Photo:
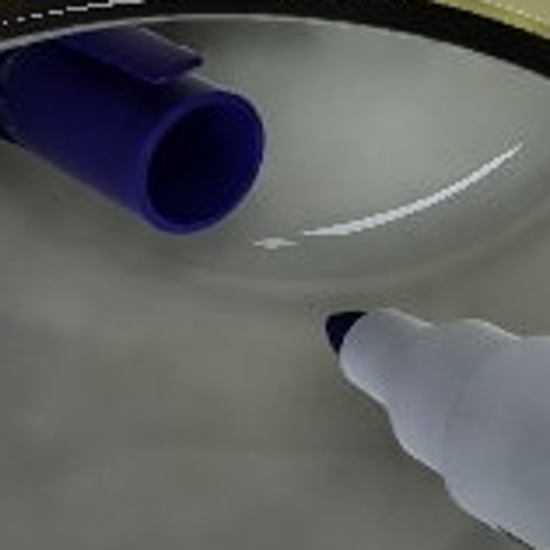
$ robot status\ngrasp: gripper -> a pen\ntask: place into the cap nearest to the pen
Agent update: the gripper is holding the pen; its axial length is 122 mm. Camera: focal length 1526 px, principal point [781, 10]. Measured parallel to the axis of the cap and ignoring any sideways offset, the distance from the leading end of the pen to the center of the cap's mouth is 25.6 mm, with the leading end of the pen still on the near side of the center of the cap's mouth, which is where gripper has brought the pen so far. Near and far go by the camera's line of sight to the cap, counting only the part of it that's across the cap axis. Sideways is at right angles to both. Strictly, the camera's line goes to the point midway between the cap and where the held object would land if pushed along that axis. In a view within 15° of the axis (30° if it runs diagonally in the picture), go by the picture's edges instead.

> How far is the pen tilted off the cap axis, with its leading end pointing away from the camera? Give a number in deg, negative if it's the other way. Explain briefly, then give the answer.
If it were straight, the pen would be seen about 50° from end-on
It's seen about 37° from end-on
Its rear end leans 50 - 37 = 13° towards the camera, so its leading end points away from the camera
Final answer: +13
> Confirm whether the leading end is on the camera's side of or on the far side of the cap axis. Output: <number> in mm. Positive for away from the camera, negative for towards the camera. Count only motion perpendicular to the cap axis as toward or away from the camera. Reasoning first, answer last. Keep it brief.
Leading end at [331, 322], cap at [203, 163]
Gap along the axis ≈ 25.6 mm
Pushed straight in, it lands at [162, 225]
Its miss has a component of 0.3 px towards the camera
Scale that way ≈ 7.33 px/mm
Offset = 0.3 / 7.33 = 0.0 mm
Final answer: 0.0
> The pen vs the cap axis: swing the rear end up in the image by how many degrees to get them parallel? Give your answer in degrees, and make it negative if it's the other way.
-1
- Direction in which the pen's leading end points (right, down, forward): [-0.73, -0.16, 0.66]
